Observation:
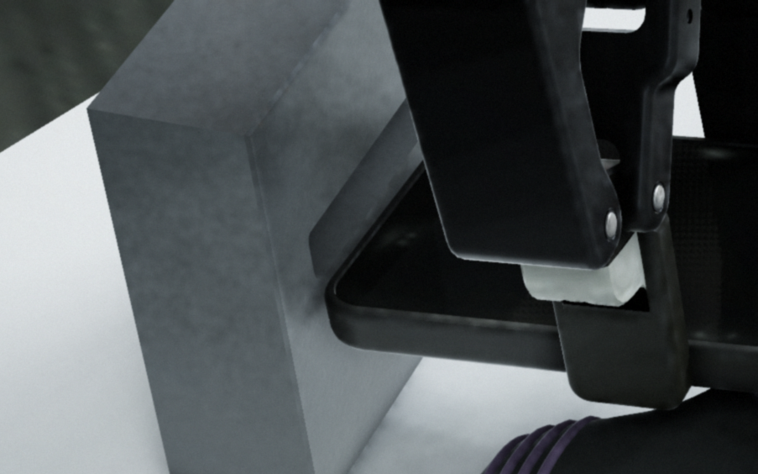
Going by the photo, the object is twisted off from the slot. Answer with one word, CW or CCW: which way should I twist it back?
CCW
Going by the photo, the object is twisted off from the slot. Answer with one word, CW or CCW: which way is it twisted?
CW
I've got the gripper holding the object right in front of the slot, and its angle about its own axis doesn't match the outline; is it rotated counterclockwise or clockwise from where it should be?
It's rotated 4° clockwise from where it should be.
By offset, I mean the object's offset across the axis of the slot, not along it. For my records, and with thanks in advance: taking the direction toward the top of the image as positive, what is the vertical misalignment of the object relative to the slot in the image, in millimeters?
-15 mm
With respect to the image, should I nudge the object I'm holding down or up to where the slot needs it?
up
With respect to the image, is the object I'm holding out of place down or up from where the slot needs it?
down
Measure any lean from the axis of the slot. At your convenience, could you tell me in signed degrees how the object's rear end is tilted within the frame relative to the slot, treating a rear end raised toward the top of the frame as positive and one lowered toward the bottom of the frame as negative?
+5°
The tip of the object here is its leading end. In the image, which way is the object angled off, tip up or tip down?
Tip down
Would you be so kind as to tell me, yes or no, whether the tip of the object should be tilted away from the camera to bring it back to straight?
No
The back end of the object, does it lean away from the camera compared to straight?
No
